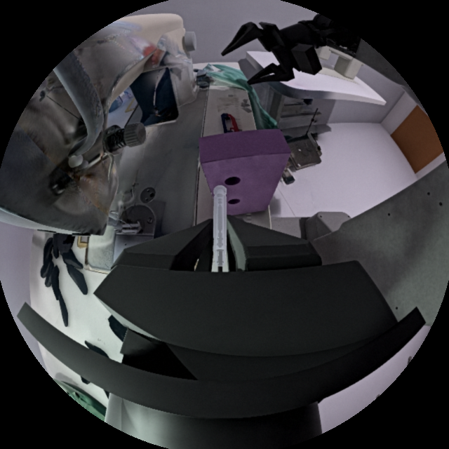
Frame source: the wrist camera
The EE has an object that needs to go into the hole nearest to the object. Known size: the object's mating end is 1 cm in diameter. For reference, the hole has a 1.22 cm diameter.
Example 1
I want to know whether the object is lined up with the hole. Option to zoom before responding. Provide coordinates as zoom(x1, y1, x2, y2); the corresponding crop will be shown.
zoom(160, 160, 260, 260)
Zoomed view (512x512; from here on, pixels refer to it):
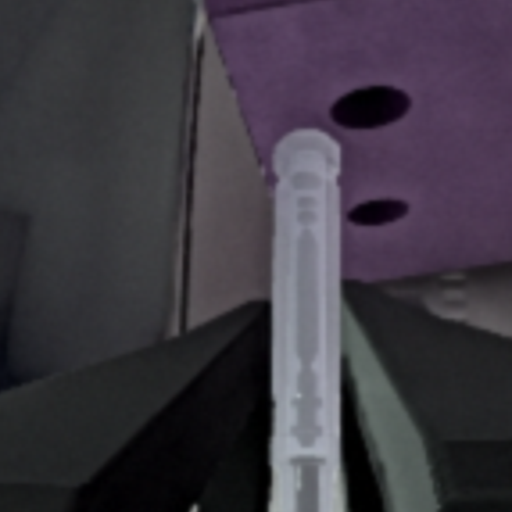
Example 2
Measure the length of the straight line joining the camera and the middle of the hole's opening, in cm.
12.3 cm
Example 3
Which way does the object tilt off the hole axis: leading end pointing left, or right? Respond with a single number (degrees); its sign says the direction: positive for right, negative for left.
6.9
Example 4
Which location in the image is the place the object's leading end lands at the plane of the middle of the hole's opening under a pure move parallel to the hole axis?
(306, 131)
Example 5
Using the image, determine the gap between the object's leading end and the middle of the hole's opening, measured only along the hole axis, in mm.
1.7 mm
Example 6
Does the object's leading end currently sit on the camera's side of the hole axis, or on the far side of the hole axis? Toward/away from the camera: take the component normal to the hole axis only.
far side
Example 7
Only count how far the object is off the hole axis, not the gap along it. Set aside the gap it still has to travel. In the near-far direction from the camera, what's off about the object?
It's too far from the camera.
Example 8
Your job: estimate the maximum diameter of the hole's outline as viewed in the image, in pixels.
81 px
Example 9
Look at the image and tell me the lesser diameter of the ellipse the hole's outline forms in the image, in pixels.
42 px
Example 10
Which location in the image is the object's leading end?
(307, 141)
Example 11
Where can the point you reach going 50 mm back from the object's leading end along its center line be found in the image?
(306, 471)
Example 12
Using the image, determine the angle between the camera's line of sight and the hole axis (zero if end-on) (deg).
59.0°
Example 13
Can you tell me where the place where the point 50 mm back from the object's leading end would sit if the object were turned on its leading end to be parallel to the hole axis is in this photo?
(352, 469)
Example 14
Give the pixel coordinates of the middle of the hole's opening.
(370, 108)
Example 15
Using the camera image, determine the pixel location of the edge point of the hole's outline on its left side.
(330, 114)
